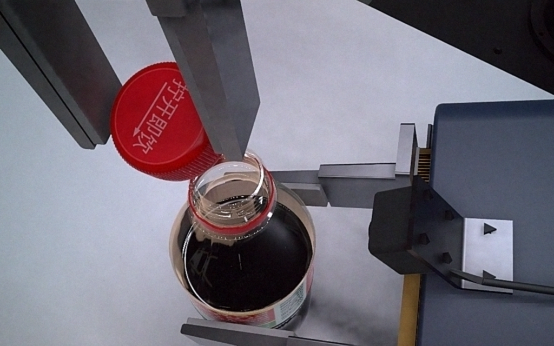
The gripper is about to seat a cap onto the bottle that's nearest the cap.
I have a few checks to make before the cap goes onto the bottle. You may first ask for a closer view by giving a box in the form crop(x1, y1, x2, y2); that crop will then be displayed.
crop(70, 30, 340, 300)
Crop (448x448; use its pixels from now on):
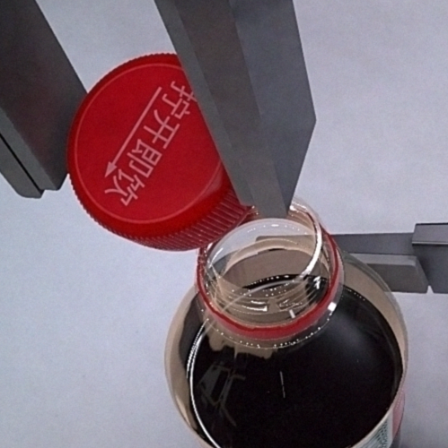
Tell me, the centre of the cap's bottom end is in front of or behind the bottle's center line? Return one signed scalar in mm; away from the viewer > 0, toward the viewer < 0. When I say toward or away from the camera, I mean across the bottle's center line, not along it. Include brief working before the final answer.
Lower end at x=183, y=162, bottle at x=261, y=240
Gap along the axis ≈ 35.5 mm
Pushed straight on, it lands at x=216, y=261
Its miss has a component of 8.3 px toward the viewer
Scale that way ≈ 4.4 px/mm
Offset = 8.3 / 4.4 = 1.9 mm
Final answer: -1.9
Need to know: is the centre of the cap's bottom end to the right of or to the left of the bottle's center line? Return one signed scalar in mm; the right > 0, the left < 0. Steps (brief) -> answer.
Lower end at x=183, y=162, bottle at x=261, y=240
Gap along the axis ≈ 35.5 mm
Pushed straight on, it lands at x=216, y=261
Its miss has a component of 48.5 px to the left
Scale that way ≈ 5.07 px/mm
Offset = 48.5 / 5.07 = 9.6 mm
Final answer: -9.6
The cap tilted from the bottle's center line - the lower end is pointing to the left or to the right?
Right
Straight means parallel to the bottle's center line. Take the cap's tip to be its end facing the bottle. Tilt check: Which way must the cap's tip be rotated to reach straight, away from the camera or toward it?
The tip must be rotated 15° toward the camera.
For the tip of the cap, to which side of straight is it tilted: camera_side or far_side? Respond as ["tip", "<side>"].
["tip", "far_side"]
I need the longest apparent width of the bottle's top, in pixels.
126
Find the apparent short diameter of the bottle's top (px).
108
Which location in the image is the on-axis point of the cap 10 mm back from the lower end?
x=156, y=146
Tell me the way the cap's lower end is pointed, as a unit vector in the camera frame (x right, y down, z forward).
[0.25, 0.16, 0.96]
